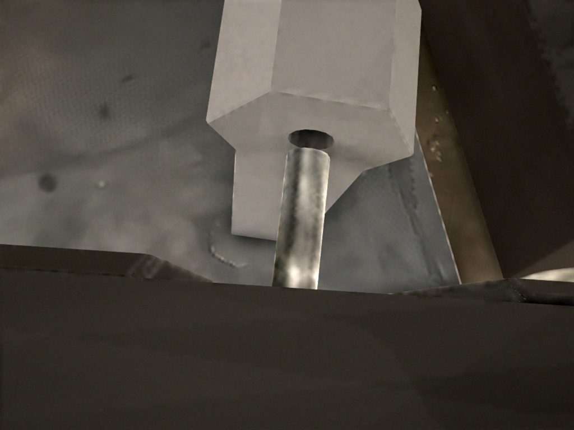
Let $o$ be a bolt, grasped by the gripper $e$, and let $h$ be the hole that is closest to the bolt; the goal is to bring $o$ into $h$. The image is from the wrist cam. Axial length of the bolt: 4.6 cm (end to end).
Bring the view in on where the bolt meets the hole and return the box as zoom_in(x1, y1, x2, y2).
zoom_in(180, 40, 450, 310)
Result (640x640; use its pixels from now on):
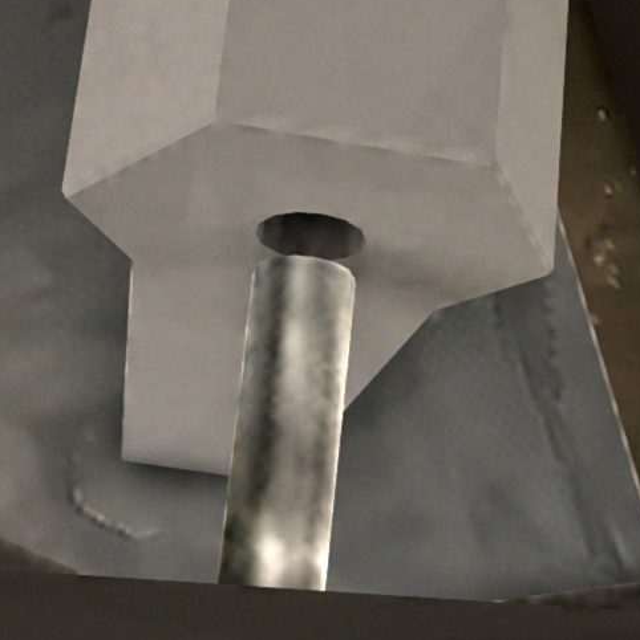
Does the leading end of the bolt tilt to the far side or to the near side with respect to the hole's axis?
Near side
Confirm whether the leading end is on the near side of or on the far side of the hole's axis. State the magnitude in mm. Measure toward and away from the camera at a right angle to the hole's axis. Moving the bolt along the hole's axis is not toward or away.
Far side, 0.8 mm
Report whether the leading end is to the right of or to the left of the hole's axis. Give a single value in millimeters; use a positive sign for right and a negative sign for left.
-0.2
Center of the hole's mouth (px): [310, 237]
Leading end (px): [304, 270]
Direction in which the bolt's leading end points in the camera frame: [0.11, -0.96, 0.25]
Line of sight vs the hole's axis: 66°
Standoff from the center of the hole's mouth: 2.5 mm
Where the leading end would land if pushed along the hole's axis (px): [307, 240]
